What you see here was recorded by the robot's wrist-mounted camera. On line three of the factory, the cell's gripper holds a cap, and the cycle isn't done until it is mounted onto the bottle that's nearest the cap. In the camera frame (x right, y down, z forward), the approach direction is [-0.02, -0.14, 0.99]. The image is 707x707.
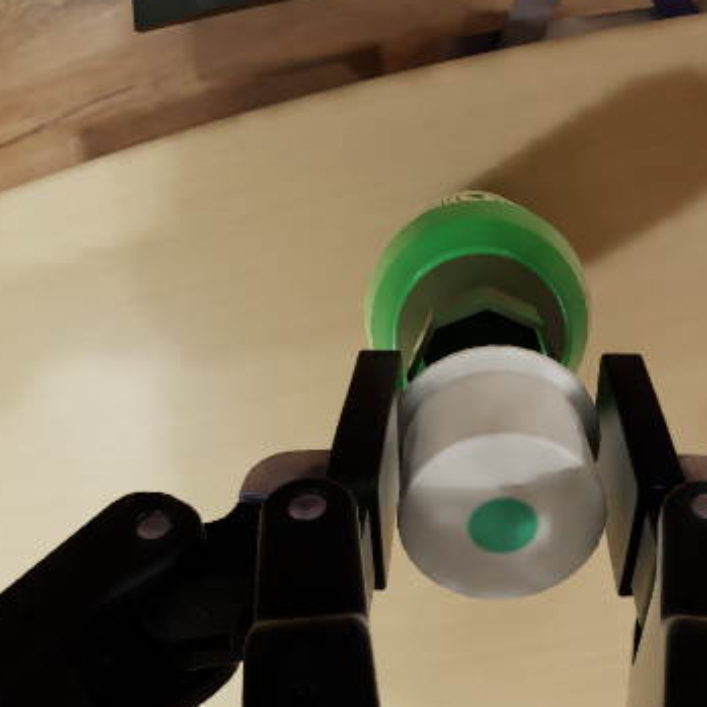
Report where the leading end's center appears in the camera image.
x=494, y=442

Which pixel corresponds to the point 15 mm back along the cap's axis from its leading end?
x=500, y=492

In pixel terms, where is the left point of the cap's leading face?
x=387, y=453

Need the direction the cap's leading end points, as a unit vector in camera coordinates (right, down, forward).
[-0.04, -0.31, 0.95]

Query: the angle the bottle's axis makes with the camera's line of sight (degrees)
16

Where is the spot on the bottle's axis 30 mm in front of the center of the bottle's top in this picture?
x=491, y=435

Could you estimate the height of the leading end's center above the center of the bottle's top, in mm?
14.6

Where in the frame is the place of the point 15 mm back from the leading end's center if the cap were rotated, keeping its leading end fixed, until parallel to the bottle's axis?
x=498, y=477

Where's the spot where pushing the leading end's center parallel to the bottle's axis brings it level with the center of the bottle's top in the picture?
x=490, y=414

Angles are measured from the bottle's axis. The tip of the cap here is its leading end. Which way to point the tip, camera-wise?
Away from the camera.

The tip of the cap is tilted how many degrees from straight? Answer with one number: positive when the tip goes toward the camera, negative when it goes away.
+10°

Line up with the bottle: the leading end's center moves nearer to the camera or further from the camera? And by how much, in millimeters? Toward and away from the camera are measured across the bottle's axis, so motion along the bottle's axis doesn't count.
6.9 mm nearer

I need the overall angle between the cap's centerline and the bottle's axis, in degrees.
10
